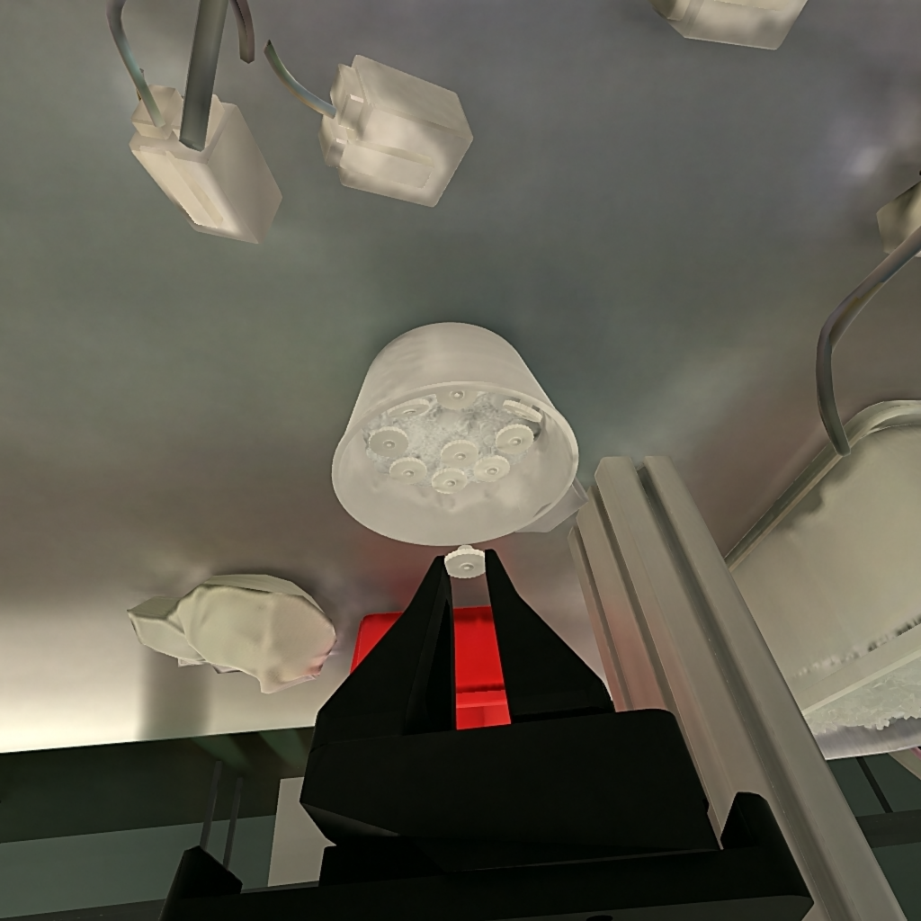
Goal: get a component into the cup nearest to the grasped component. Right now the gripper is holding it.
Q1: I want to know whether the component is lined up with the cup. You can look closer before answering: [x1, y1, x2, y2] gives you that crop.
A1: [180, 220, 660, 700]
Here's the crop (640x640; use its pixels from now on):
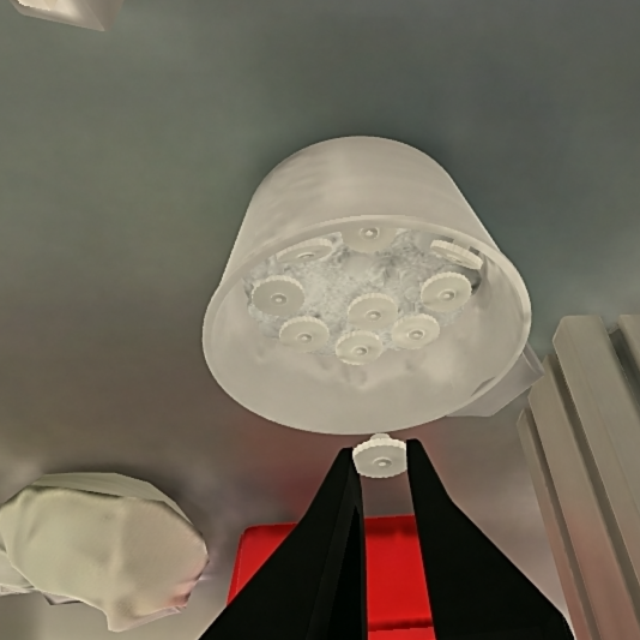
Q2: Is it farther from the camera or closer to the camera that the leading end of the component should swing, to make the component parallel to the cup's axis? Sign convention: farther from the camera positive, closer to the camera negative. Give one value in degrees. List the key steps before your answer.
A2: If it were straight, the component would be seen about 59° from end-on
It's seen about 57° from end-on
Its tail end leans 59 - 57 = 2° closer to the camera, so its leading end points farther from the camera
Answer: -2
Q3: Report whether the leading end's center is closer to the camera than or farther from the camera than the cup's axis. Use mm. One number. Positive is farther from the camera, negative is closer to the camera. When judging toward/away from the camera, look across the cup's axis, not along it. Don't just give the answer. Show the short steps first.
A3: Leading end at (380, 438), cup at (369, 346)
Gap along the axis ≈ 28.3 mm
Pushed straight in, it lands at (370, 354)
Its miss has a component of 7.9 px farther from the camera
Scale that way ≈ 2.19 px/mm
Offset = 7.9 / 2.19 = 3.6 mm
Answer: 3.6
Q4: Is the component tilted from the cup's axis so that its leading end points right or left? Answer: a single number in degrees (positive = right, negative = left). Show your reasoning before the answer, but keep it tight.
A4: Leading end at (380, 438)
10 mm back along its center line: (382, 472)
If it were straight, that would be at (384, 472)
The difference has a component of 1.3 px left
At about 3.96 px/mm, that's 1.3 / 3.96 = 0.3 mm
Its tail end leans asin(0.3 / 10) = 2° that way, so its leading end points right
Answer: 2
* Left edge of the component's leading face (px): (370, 439)
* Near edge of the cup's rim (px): (355, 229)
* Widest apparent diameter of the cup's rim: 311 px
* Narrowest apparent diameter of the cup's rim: 200 px
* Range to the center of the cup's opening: 19.2 cm
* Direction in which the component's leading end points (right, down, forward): [-0.06, -0.73, 0.68]
